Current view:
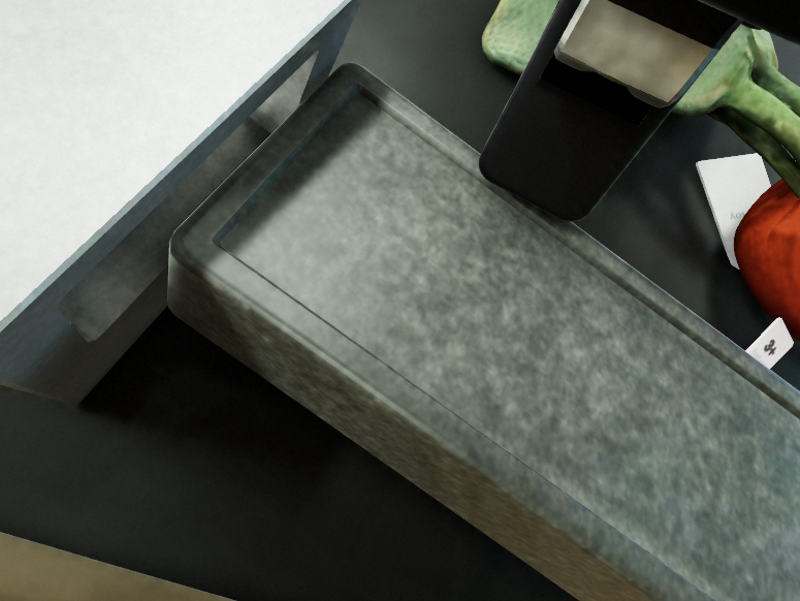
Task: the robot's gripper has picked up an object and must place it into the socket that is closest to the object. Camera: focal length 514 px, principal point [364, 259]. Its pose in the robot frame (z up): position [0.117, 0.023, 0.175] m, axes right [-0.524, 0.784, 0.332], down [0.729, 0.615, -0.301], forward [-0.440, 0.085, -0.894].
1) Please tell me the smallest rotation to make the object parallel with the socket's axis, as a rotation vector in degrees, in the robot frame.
[-3, 0, -1]
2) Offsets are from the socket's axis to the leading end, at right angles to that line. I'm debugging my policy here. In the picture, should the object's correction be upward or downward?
Downward
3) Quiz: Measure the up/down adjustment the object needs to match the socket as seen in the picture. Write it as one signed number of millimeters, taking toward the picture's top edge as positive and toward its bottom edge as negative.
-8 mm
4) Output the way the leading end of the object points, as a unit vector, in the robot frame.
[0.02, -1.00, -0.05]
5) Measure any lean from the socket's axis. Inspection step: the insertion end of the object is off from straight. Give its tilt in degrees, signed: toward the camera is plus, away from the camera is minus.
-2°
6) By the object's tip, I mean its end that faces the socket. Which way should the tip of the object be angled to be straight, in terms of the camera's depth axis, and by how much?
Toward the camera, 2°
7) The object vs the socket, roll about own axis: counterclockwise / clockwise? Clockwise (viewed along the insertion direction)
Clockwise
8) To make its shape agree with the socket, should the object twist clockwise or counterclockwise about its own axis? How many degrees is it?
5 degrees counterclockwise
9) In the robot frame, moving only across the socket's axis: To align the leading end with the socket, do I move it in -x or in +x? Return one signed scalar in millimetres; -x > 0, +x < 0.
-12
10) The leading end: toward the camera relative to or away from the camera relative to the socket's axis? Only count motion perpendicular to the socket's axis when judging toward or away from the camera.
Away
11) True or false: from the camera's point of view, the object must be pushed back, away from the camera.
False
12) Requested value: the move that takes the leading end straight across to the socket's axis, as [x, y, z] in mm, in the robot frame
[12.4, 0.0, 7.7]
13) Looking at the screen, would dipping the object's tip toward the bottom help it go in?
No
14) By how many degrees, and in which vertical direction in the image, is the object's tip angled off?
2° down
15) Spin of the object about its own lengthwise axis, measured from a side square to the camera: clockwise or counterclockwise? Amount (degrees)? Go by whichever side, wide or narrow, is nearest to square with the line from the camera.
32 degrees clockwise
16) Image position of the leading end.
[255, 178]
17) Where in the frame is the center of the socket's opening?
[203, 199]
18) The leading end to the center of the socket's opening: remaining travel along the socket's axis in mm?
2 mm
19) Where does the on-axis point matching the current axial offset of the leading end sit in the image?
[215, 208]
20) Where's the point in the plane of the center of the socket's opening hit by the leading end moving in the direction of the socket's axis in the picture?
[245, 170]
